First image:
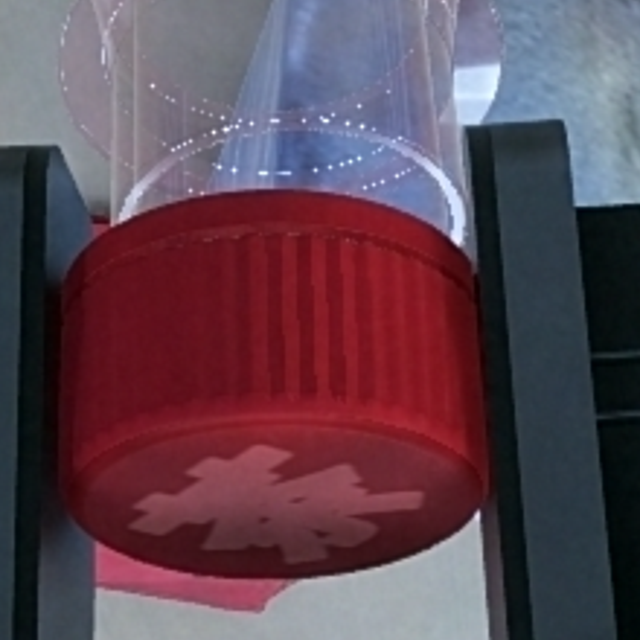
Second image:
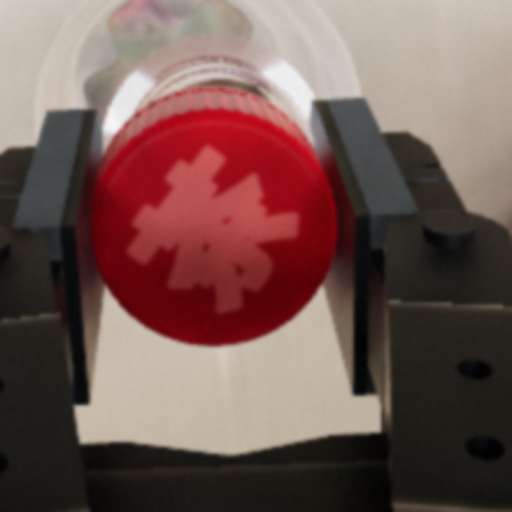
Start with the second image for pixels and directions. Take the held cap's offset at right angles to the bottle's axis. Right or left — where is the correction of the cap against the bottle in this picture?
Right
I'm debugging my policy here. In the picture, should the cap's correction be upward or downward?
Upward
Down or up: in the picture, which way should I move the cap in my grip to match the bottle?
up
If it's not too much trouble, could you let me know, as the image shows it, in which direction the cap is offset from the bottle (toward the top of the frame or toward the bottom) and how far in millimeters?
Toward the bottom of the frame, 4.3 mm
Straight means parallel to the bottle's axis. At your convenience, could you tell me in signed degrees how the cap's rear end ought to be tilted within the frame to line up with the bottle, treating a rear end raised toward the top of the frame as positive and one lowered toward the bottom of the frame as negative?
+6°
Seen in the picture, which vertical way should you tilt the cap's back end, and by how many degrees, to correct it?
Up, 6°
